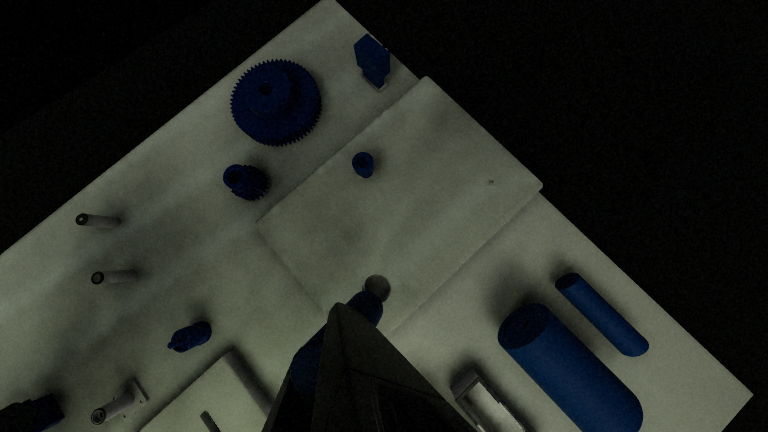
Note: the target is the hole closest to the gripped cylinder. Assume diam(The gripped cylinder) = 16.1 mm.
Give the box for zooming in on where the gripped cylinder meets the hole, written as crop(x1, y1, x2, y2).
crop(340, 240, 440, 340)
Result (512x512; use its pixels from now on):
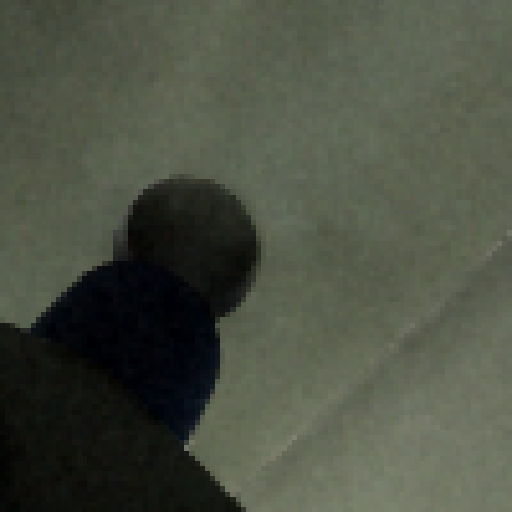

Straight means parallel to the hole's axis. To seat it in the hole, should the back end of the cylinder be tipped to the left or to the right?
right

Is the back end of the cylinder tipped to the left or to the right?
left

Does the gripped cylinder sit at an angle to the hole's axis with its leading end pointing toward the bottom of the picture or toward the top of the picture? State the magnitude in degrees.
8° up

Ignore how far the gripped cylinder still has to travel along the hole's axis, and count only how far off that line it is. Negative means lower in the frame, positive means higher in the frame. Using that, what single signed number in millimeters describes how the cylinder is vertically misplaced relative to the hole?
-4.1 mm
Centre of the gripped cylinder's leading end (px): (136, 346)
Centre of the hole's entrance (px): (185, 251)
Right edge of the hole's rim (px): (259, 251)
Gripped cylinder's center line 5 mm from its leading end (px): (120, 367)
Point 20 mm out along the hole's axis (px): (171, 283)
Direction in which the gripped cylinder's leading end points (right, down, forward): [0.20, 0.01, 0.98]

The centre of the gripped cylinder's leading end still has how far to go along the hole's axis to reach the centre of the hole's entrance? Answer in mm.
Hard to tell from nearly end-on: roughly 24 to 39 mm. A look from the side would settle it.
